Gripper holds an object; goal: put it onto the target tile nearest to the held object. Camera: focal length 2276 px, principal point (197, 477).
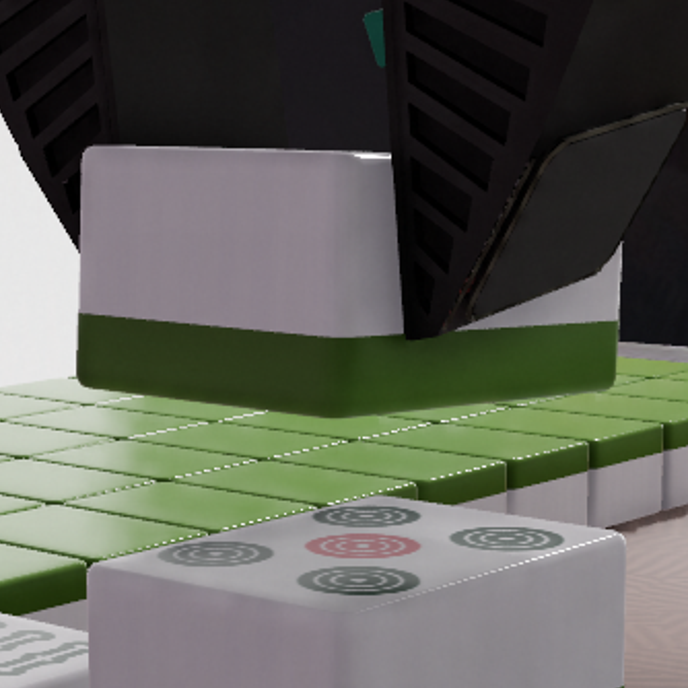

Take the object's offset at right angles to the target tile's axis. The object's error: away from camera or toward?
Away from the camera.
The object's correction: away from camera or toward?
Toward the camera.
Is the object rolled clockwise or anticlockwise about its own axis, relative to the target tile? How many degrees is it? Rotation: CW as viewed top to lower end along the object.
Anticlockwise, 0.5 degrees
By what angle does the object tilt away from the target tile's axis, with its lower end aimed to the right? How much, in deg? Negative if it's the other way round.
-2.4
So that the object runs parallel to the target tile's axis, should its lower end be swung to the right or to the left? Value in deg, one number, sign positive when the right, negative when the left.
+2.4
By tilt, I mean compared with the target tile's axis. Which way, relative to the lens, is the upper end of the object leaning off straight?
Away from the lens
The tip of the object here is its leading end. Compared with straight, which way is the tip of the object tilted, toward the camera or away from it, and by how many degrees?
Toward the camera, 2.6°
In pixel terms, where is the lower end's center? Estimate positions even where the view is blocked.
(352, 390)
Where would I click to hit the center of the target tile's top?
(362, 545)
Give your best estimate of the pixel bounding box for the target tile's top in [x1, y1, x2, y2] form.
[75, 490, 636, 616]
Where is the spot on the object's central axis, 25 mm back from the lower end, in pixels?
(361, 152)
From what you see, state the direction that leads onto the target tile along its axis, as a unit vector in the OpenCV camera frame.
[0.02, 0.98, 0.18]
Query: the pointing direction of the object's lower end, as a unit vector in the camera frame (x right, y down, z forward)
[-0.03, 0.99, 0.14]
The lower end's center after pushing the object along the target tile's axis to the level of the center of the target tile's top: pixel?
(352, 537)
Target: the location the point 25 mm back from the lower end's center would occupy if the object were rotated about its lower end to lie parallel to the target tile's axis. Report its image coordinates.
(351, 152)
